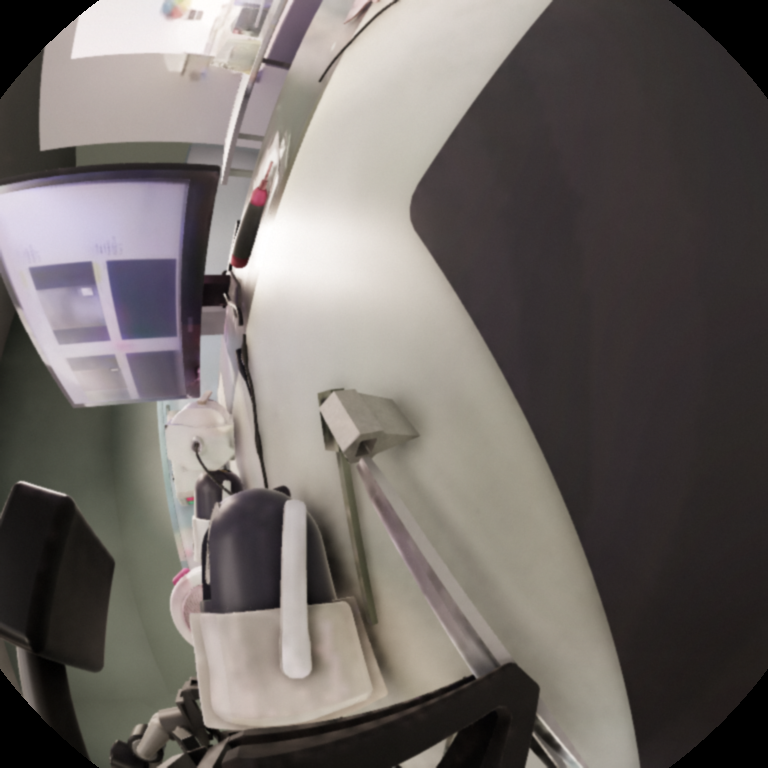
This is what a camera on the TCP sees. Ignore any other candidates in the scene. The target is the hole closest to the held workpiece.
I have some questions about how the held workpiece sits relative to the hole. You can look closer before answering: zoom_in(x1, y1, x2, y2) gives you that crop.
zoom_in(340, 430, 460, 550)
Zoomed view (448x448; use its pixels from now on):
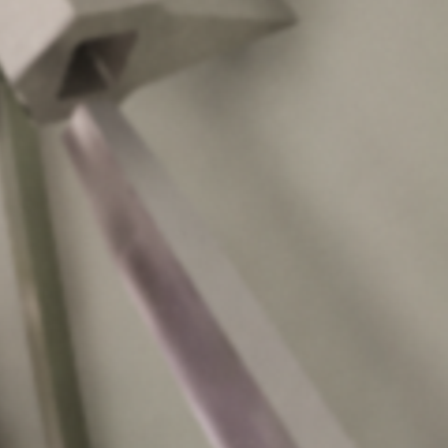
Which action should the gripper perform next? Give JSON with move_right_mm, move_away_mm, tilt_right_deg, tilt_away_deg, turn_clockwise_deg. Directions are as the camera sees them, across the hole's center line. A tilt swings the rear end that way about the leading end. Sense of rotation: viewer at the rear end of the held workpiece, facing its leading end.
{"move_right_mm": 3.9, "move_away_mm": -6.8, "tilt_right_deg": 1, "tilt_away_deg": 1, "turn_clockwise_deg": -9}
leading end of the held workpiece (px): [87, 119]
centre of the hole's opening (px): [97, 65]
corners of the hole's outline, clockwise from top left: [77, 41], [140, 29], [116, 88], [55, 101]
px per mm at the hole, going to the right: 9.7
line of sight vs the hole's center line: 58°
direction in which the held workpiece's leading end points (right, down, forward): [-0.46, -0.61, 0.64]
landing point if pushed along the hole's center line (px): [83, 113]
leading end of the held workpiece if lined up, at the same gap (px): [101, 72]
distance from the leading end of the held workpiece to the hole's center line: 8 mm
